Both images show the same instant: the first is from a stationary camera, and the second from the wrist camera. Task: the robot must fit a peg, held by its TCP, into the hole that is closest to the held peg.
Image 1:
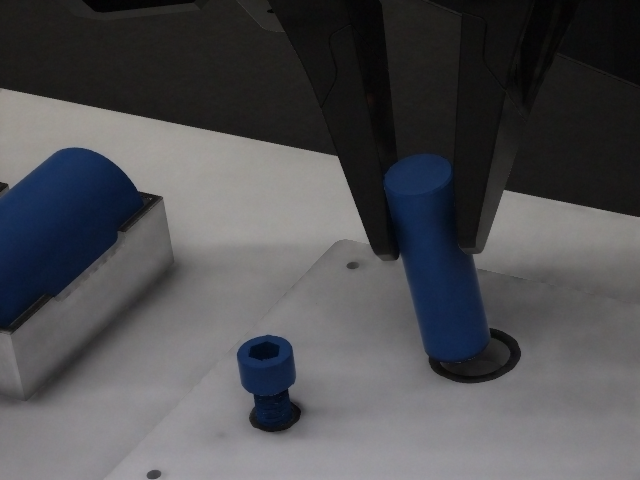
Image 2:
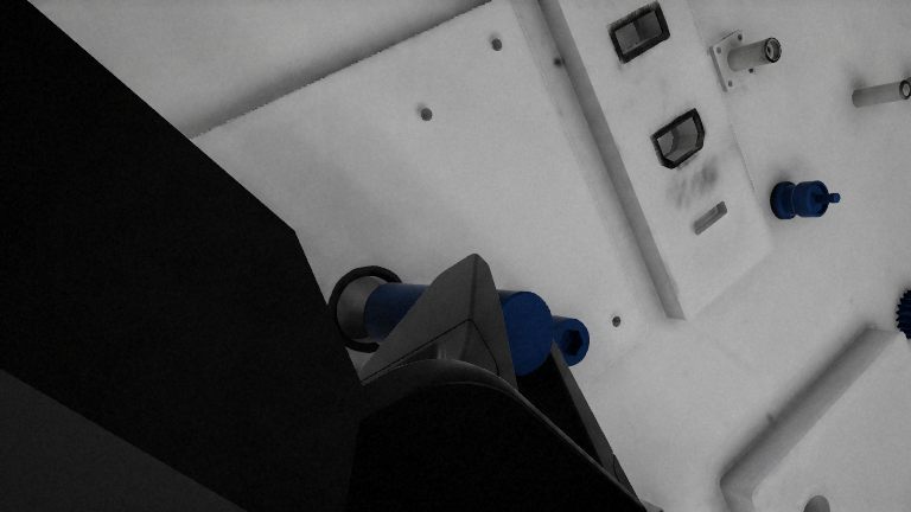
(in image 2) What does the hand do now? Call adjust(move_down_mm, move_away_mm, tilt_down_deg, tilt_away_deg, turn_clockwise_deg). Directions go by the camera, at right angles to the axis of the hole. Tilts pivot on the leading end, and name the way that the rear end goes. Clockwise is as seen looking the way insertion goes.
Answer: adjust(0.2, -3.8, 3, -7, 0)
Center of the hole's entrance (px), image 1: x=474, y=354
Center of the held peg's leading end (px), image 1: x=457, y=341
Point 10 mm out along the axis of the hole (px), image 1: x=471, y=319
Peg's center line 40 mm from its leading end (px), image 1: x=425, y=207
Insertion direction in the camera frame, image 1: [0.11, 0.84, 0.53]
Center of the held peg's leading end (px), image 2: x=390, y=314
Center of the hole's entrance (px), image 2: x=369, y=309
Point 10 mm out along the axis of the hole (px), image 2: x=384, y=313
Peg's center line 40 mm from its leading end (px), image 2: x=493, y=329
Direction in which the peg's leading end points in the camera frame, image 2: [-0.59, 0.00, 0.81]
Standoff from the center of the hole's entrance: 4.9 mm
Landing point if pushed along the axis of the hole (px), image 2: x=383, y=312
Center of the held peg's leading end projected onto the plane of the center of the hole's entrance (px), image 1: x=458, y=358
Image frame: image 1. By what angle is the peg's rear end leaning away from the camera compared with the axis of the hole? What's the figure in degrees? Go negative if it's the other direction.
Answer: -5
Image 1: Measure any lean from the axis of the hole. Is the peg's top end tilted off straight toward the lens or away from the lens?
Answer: Toward the lens, 5 degrees.
